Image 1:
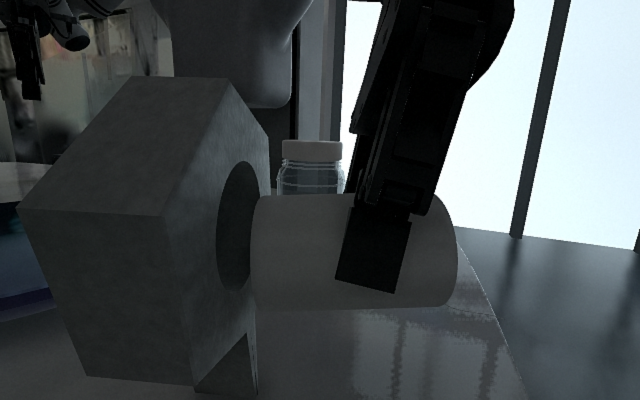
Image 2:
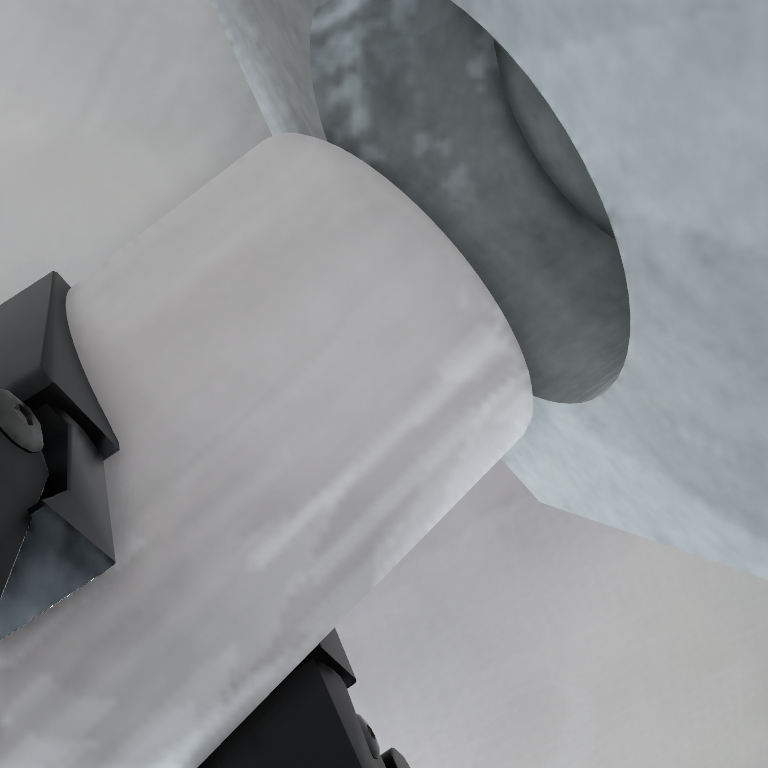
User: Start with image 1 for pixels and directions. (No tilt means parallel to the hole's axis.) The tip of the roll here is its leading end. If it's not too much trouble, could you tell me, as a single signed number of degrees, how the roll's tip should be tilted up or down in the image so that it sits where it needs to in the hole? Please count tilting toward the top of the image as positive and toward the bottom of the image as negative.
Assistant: +5°

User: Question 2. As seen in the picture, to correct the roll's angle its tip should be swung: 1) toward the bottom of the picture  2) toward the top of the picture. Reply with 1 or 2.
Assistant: 2

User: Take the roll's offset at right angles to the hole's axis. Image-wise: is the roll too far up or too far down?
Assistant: Too far down

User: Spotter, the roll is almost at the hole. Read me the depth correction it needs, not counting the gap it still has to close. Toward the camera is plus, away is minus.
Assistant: +10.1 mm

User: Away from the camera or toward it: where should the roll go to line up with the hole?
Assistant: Toward it

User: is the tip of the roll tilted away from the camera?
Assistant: no

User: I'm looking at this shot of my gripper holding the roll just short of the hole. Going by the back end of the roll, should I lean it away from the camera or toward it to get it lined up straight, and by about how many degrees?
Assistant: Toward the camera, 4°

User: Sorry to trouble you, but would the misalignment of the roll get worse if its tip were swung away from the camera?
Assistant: No
